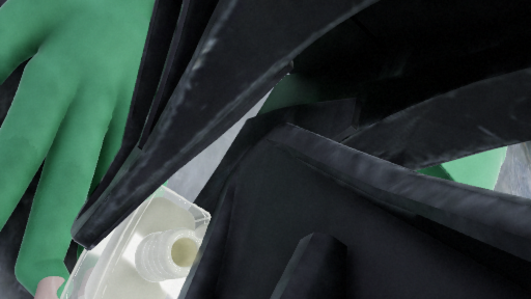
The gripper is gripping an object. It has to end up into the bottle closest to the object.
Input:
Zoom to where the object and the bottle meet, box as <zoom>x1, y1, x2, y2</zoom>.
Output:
<zoom>120, 180, 230, 290</zoom>
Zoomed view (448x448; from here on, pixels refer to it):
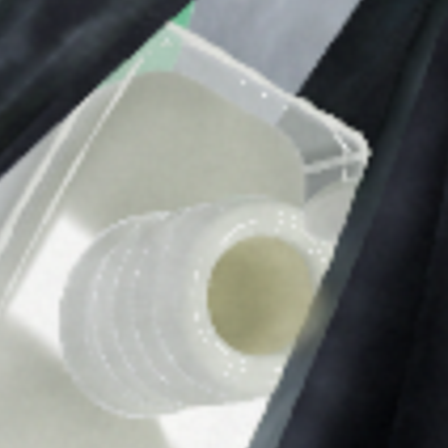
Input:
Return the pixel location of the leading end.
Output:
[321, 211]
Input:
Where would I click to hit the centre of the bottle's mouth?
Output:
[263, 294]
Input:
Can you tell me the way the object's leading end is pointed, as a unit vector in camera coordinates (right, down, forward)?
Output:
[-0.52, 0.14, 0.84]
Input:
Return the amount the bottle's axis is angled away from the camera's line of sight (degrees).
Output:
29°
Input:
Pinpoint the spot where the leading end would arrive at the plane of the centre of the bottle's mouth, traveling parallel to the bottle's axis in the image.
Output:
[247, 230]
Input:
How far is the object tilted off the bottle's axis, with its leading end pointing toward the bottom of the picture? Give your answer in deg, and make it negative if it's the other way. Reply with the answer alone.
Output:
-5
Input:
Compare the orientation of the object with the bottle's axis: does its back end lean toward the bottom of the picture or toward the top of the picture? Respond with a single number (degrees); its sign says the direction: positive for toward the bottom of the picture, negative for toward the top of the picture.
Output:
5
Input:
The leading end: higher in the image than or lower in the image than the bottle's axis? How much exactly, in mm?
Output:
Higher, 3.7 mm
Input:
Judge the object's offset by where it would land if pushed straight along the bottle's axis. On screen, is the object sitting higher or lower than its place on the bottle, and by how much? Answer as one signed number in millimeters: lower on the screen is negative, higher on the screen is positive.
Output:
+3.7 mm
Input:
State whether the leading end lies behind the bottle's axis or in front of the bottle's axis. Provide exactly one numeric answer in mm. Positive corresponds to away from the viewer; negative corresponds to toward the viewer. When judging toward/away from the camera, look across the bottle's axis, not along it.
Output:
-0.2
